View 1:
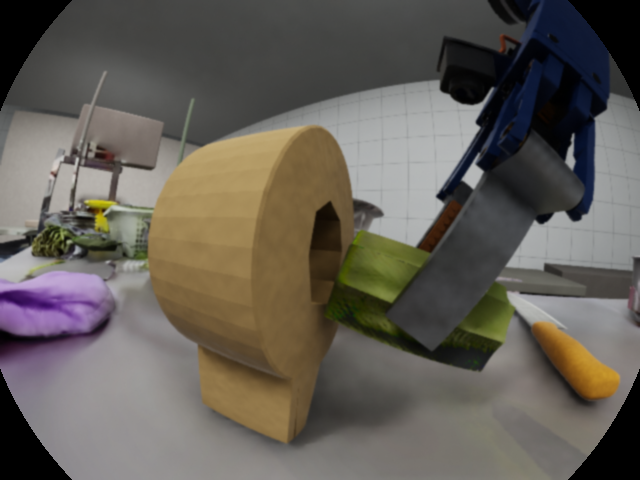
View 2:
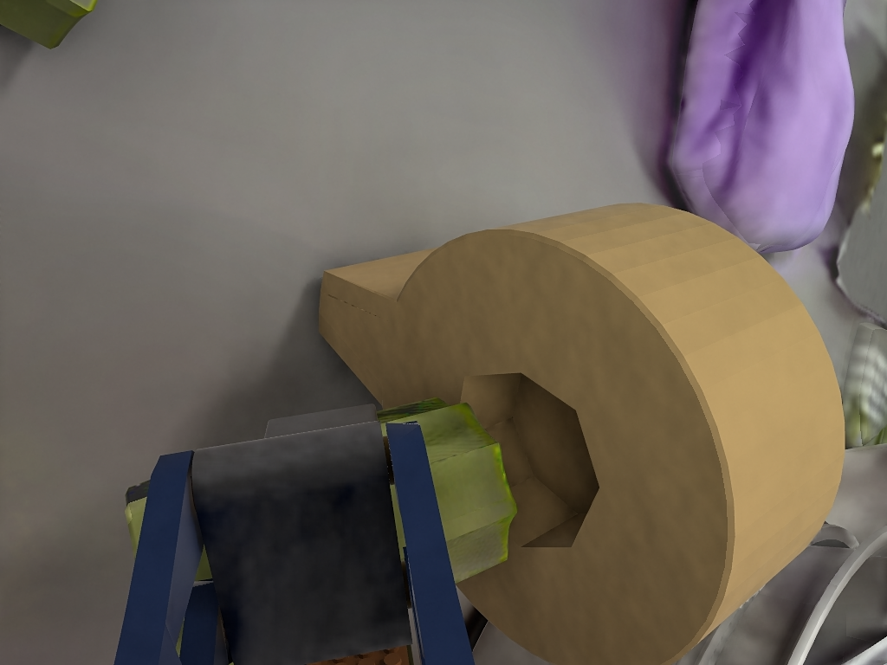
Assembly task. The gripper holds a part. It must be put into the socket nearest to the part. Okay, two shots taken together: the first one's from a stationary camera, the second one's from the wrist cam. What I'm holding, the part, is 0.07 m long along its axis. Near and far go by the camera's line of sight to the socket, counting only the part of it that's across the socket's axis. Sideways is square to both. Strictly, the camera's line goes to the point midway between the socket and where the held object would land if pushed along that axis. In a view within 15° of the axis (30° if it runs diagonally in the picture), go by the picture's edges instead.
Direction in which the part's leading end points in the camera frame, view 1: [-0.90, -0.35, 0.25]
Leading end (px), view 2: x=476, y=473

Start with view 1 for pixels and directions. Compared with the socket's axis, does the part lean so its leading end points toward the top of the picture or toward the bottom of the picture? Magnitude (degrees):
Up, 16°
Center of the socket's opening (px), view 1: x=327, y=255

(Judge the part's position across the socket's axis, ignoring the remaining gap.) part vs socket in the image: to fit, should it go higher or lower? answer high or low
high
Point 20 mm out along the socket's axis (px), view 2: x=450, y=490
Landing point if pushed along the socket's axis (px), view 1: x=329, y=272
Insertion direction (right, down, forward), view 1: [-0.94, -0.07, 0.34]
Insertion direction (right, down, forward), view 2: [0.75, -0.22, 0.63]
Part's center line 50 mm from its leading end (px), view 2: x=252, y=549

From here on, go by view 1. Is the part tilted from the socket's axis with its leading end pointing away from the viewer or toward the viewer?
Toward
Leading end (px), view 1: x=342, y=273
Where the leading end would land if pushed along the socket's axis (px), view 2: x=494, y=465
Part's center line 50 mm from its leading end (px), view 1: x=451, y=315
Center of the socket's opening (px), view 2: x=518, y=458
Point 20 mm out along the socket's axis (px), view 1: x=377, y=259

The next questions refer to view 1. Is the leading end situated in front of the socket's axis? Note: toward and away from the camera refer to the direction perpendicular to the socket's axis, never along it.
No
